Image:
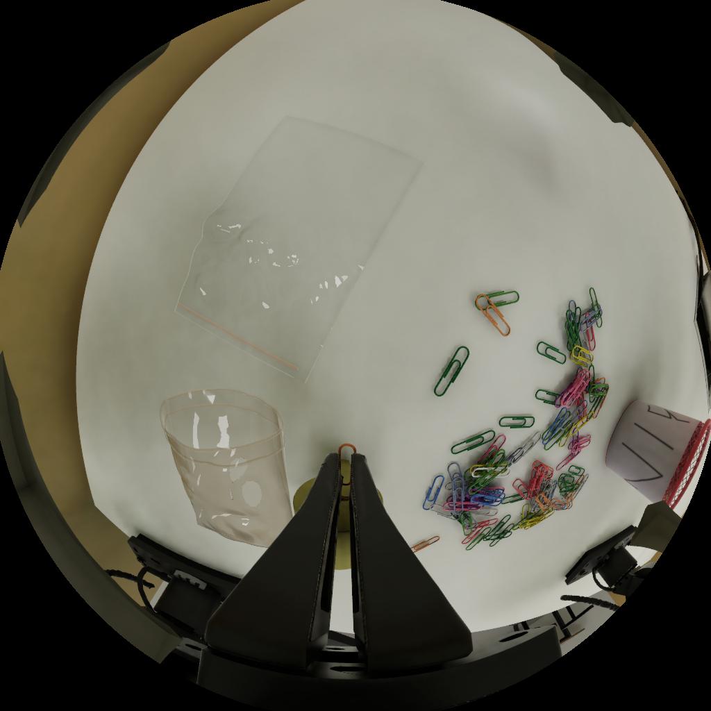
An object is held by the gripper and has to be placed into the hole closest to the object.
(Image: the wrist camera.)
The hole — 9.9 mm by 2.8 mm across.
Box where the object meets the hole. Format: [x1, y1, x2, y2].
[290, 440, 390, 540]
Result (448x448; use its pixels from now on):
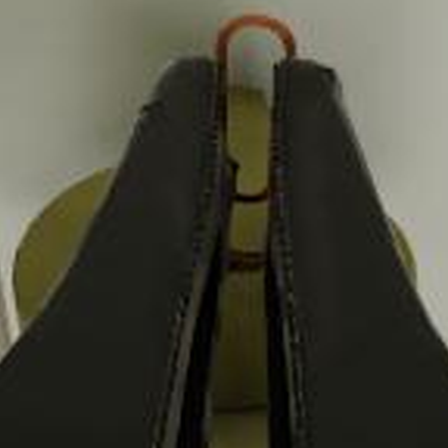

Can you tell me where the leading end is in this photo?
(245, 258)

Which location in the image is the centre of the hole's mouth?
(214, 263)

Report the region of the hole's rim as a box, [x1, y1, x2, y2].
[167, 252, 261, 273]

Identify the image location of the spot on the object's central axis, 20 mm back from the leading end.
(248, 114)

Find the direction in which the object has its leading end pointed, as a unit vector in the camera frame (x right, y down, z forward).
[-0.04, 0.96, 0.28]

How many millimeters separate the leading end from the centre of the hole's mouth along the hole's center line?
5.3 mm

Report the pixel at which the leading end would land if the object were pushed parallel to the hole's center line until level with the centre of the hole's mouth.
(245, 294)

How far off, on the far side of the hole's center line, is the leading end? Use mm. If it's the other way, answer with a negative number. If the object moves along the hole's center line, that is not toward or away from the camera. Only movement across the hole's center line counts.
-5.0

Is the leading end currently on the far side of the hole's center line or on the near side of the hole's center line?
near side

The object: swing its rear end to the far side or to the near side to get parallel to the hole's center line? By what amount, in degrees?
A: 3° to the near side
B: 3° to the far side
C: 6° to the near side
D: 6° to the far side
D
